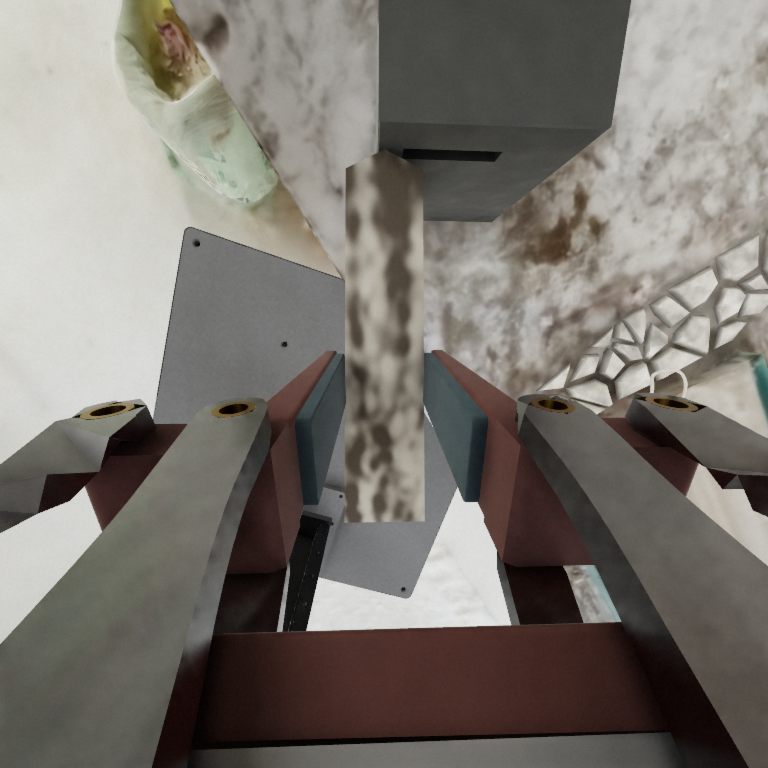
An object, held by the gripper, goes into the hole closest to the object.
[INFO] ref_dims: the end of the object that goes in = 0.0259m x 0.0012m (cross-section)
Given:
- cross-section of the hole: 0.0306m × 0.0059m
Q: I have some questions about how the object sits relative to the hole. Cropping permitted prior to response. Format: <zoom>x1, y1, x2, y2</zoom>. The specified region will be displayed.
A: <zoom>170, 60, 530, 420</zoom>
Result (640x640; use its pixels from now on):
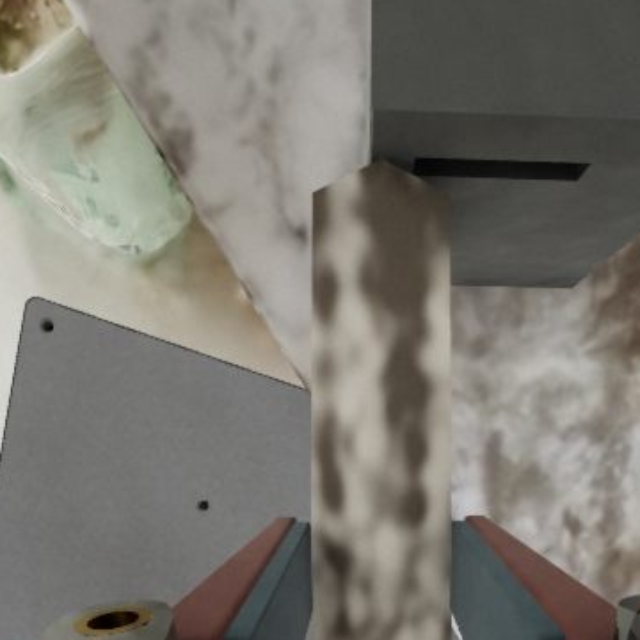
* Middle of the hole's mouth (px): (499, 169)
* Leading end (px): (381, 160)
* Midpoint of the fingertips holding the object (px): (381, 565)
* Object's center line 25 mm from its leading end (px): (381, 320)

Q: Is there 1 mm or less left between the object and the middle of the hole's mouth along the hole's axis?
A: Yes
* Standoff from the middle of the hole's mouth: 0.2 mm
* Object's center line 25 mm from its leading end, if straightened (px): (379, 317)
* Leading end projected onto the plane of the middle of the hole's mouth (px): (381, 159)

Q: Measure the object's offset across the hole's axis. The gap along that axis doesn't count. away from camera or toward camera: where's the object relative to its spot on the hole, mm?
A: toward camera, 4.8 mm

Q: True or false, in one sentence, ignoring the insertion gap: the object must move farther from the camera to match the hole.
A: True, it must move farther from the camera.

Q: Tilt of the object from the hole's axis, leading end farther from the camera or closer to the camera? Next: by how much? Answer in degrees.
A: 5° closer

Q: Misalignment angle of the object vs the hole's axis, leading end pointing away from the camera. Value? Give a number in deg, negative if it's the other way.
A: -5

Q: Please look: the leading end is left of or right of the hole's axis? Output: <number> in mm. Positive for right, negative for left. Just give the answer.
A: -20.7

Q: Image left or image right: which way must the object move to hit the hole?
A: Image right
